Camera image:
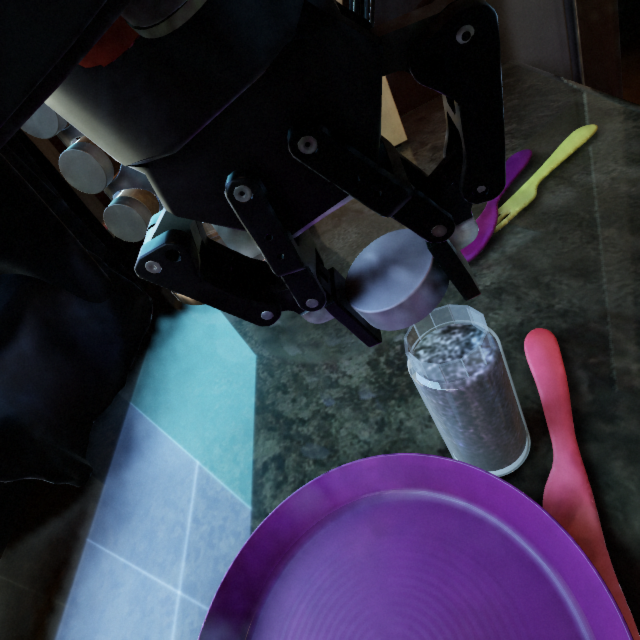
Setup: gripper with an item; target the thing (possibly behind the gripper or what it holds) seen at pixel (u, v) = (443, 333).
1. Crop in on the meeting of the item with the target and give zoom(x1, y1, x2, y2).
zoom(290, 200, 540, 450)
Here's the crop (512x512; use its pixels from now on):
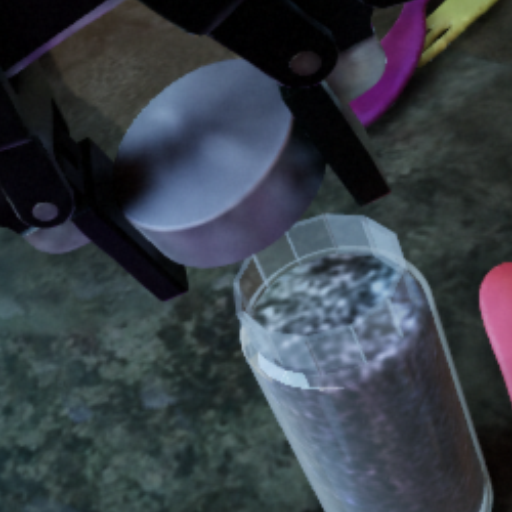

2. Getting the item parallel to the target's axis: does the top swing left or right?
right

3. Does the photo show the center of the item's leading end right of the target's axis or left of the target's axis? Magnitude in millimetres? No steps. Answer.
8.1 mm left

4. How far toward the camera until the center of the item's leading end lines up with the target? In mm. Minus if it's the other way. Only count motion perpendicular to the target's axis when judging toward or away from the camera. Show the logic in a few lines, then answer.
Bottom at [232, 181], target at [315, 273]
Gap along the axis ≈ 21.3 mm
Pushed straight on, it lands at [264, 250]
Its miss has a component of 41.1 px away from the camera
Scale that way ≈ 3.08 px/mm
Offset = 41.1 / 3.08 = 13.3 mm
So: 13.3

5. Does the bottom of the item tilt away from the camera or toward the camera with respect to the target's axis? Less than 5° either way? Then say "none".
away

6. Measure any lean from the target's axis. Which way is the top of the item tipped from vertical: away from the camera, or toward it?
toward
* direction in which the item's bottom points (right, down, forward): [0.60, 0.51, 0.62]
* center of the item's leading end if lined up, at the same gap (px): [285, 201]
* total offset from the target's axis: 15.6 mm
